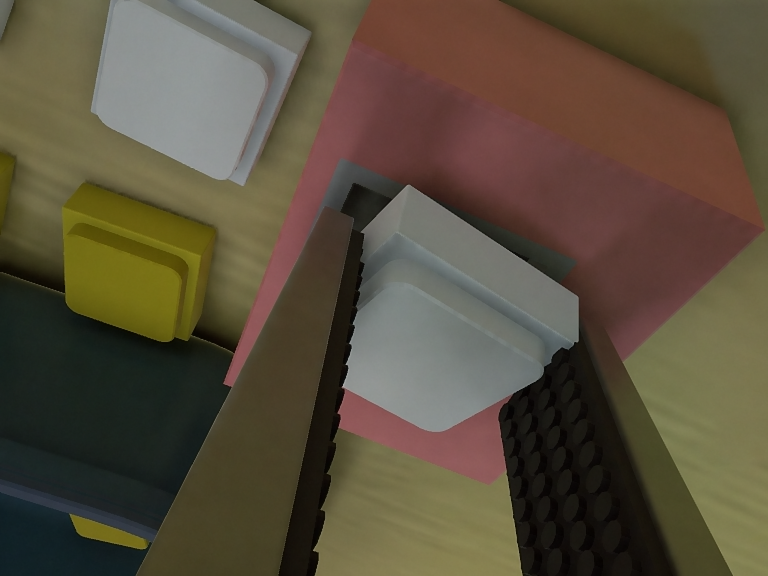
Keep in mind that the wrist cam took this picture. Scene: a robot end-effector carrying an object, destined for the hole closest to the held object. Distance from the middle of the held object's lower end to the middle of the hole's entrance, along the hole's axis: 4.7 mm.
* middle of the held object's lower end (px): (431, 294)
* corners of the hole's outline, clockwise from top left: (353, 182), (548, 266), (457, 380), (293, 314)
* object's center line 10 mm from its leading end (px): (422, 345)
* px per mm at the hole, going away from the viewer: 4.3
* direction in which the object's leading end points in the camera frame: [0.18, -0.73, 0.65]
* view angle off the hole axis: 45°
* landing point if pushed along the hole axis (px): (435, 274)
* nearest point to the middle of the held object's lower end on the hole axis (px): (407, 312)
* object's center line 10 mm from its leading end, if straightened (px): (422, 342)
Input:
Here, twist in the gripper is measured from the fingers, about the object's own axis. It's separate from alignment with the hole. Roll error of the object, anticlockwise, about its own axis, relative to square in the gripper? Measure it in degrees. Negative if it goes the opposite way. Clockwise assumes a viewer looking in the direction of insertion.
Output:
-12
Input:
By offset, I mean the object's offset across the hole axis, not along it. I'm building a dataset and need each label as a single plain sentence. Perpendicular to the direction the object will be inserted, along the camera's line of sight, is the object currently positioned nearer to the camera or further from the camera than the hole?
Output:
It is positioned nearer to the camera.
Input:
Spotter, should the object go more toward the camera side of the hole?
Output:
No
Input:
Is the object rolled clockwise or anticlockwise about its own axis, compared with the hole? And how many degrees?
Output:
13° clockwise
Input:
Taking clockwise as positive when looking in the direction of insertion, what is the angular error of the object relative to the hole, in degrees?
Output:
13°
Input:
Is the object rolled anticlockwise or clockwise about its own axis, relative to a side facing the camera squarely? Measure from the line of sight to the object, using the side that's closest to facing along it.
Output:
clockwise
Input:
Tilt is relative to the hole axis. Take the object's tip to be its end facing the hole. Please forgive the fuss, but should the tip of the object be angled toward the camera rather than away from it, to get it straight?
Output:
No
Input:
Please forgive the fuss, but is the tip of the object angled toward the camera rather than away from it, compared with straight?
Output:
Yes
